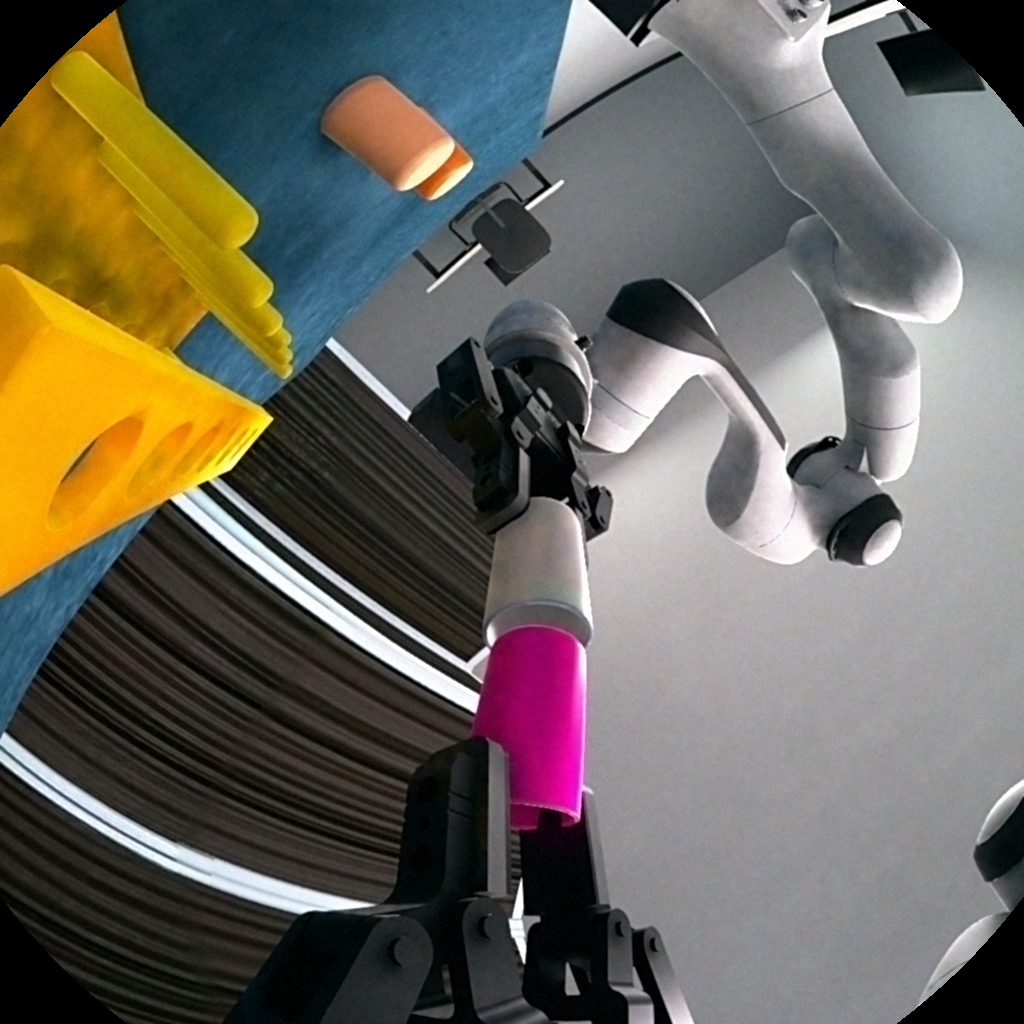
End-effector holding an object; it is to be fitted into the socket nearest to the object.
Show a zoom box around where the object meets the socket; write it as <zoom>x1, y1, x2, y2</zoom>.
<zoom>420, 520, 760, 860</zoom>
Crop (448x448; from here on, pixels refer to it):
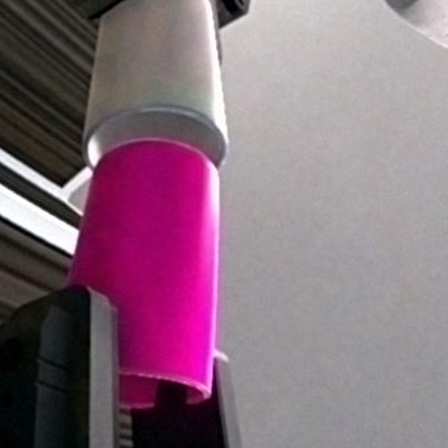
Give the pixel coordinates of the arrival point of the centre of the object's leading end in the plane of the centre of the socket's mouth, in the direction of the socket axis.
(156, 150)
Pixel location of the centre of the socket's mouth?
(155, 154)
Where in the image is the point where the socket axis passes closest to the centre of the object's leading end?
(155, 172)
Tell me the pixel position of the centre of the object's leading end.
(156, 169)
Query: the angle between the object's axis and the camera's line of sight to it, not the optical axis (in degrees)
55°
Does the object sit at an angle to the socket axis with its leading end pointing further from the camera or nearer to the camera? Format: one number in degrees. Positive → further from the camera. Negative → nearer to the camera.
0
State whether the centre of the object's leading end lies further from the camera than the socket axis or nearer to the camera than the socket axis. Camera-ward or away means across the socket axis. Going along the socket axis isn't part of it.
Nearer
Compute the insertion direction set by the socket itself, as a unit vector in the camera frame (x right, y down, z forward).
[0.03, -0.60, 0.80]
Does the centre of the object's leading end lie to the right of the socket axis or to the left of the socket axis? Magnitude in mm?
0 mm
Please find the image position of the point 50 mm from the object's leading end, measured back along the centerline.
(136, 372)
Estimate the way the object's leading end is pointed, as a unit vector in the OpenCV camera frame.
[0.11, -0.60, 0.79]
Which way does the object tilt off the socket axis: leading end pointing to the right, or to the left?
Right
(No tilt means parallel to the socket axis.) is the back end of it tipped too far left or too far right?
left
